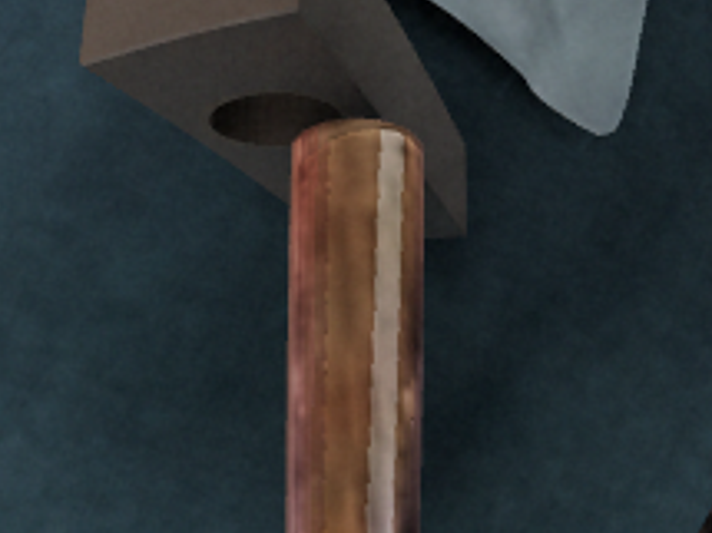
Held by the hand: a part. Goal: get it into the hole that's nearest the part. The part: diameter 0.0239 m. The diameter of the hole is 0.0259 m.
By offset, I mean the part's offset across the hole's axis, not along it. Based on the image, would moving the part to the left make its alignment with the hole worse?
No

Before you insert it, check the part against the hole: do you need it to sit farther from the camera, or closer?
Farther

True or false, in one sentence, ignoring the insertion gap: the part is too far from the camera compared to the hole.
False, it is not too far from the camera.

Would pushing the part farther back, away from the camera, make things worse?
No
